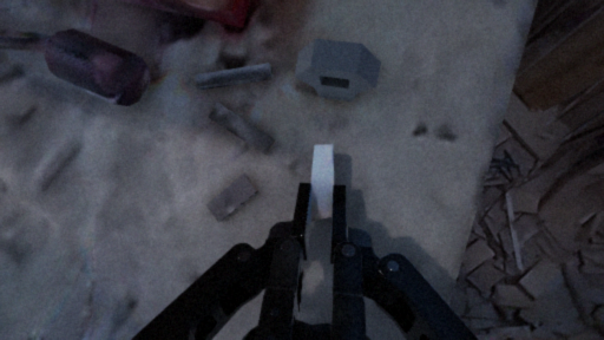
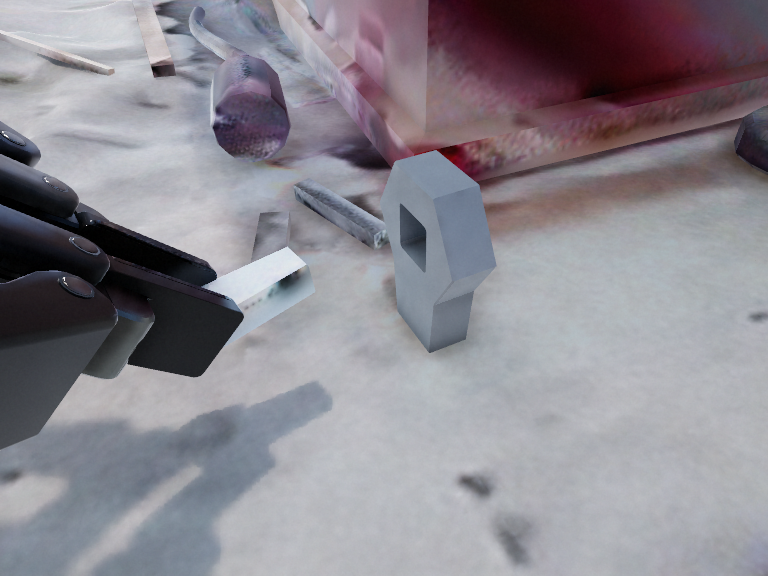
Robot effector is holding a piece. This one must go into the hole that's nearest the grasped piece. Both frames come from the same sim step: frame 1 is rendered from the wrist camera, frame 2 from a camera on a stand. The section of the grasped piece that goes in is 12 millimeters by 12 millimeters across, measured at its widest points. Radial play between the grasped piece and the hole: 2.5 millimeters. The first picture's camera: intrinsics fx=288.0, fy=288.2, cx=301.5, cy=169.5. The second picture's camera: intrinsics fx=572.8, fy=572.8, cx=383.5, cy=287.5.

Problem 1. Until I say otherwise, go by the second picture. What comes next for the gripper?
Tilt the piece's back end 10° up in the image, pivoting on its leading end. Turn it 3° counterclockwise, as seen from its back end. Then slide it straight in.
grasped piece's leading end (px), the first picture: x=324, y=143
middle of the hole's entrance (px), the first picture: x=334, y=82
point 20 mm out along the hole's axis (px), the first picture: x=328, y=116
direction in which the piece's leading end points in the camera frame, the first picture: [0.03, -0.99, -0.12]
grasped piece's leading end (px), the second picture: x=303, y=268
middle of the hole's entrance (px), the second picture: x=412, y=238
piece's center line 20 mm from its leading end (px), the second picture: x=240, y=301
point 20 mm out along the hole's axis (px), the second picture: x=353, y=256
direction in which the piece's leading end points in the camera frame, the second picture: [0.82, -0.47, 0.33]
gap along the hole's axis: 35.9 mm
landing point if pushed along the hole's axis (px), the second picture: x=413, y=233
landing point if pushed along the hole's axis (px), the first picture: x=335, y=81

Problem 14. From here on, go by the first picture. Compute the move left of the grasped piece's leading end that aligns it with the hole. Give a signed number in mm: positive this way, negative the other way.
0.3
